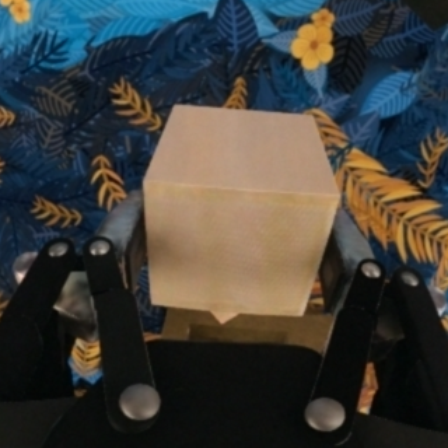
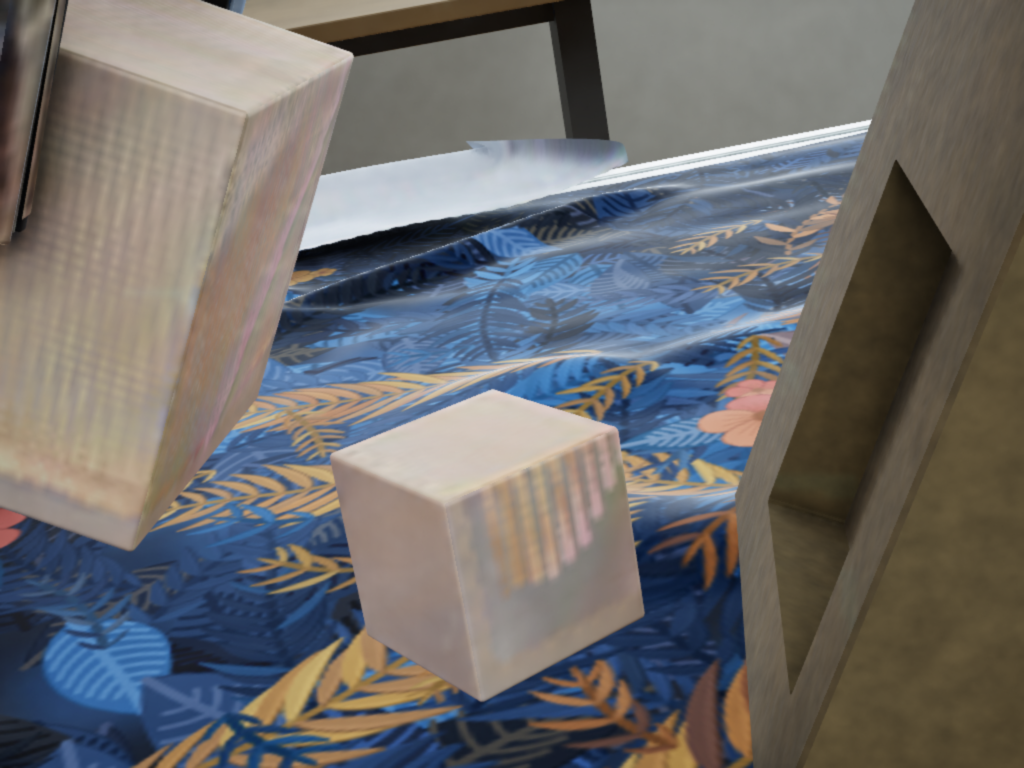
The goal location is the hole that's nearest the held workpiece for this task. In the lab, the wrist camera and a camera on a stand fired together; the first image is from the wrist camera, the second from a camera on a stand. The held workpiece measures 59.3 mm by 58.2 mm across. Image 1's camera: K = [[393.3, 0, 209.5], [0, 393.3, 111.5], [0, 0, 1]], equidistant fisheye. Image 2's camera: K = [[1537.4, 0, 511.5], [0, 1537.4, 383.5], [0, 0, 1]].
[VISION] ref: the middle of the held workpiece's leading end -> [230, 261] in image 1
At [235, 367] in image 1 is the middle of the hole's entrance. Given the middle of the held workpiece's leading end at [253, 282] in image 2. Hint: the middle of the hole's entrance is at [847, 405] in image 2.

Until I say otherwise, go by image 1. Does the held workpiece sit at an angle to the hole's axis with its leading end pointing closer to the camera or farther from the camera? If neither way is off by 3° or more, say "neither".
neither
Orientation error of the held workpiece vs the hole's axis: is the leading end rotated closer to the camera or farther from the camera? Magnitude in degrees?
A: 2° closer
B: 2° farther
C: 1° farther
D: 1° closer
B
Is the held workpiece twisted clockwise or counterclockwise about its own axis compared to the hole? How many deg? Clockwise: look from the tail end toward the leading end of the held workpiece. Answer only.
1° counterclockwise
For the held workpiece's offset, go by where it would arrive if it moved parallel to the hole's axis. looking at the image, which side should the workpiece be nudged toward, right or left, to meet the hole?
right
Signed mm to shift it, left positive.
-10.1 mm
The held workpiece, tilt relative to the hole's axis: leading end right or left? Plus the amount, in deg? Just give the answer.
1° left
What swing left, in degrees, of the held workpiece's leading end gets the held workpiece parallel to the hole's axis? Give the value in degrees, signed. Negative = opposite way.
-1
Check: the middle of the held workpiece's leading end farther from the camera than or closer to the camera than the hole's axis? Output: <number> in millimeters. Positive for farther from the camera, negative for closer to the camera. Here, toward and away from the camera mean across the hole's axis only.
3.6
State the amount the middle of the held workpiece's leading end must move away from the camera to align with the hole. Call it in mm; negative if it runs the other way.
-3.6
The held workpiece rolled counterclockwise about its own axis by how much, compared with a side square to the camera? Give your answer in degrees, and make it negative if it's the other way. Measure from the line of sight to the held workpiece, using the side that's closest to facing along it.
2
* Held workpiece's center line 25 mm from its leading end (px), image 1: [235, 218]
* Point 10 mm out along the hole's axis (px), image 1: [237, 359]
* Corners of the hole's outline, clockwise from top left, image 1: [189, 323], [287, 331], [290, 415], [173, 406]
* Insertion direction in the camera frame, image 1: [-0.05, 0.93, 0.38]
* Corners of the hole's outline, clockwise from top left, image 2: [895, 158], [962, 267], [790, 697], [767, 500]
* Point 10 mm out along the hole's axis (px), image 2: [779, 385]
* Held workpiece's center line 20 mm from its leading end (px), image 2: [115, 234]
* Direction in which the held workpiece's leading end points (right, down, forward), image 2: [0.95, 0.33, 0.00]
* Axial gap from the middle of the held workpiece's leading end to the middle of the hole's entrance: 84.2 mm
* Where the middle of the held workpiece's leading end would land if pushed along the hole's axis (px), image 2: [844, 458]
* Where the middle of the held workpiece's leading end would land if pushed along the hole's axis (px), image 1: [218, 360]
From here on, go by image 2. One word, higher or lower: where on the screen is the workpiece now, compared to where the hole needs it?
lower
